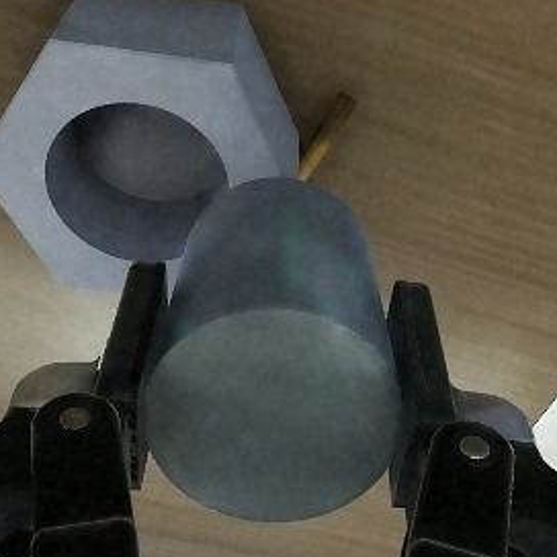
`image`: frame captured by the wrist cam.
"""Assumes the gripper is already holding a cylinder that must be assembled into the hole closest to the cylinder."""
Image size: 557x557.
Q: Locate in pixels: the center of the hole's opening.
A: (137,188)

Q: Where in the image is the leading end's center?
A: (278,265)

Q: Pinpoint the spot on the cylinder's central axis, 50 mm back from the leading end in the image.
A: (274,384)

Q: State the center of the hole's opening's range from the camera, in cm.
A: 21.6 cm

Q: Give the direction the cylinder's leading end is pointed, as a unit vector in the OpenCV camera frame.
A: [0.00, -0.47, 0.88]

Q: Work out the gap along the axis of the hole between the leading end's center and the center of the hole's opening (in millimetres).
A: 29 mm

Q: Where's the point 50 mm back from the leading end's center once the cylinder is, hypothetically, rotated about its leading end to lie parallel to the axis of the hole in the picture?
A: (272,426)

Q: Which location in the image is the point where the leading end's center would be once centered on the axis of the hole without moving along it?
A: (117,254)

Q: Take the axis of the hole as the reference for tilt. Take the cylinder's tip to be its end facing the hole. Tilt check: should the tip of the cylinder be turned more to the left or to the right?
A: left

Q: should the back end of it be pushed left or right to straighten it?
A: right

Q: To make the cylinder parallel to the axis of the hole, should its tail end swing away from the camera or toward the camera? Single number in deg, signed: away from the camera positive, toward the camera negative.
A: +11

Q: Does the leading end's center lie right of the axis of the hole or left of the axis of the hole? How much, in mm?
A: Right, 37 mm
